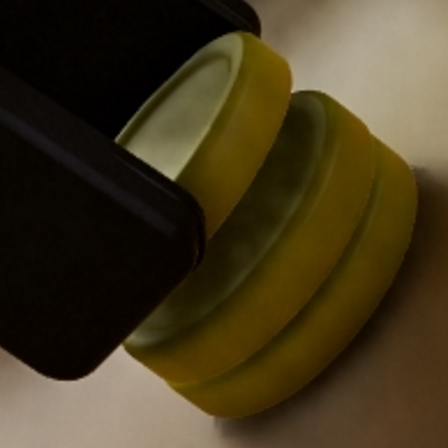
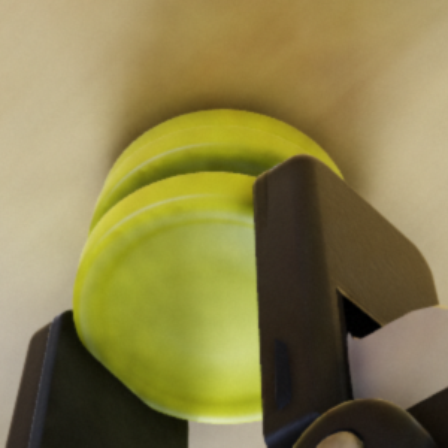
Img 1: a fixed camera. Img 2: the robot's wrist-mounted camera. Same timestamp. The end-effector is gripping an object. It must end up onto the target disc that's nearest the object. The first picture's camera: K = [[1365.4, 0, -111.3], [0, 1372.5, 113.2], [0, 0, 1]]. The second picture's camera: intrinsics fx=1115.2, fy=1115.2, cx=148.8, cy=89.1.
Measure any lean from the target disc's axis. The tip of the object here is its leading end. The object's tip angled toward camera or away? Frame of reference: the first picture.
toward

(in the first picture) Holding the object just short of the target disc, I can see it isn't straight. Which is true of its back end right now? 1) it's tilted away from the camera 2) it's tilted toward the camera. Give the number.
1

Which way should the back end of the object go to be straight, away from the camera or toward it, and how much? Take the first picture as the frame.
Toward the camera, 4 degrees.
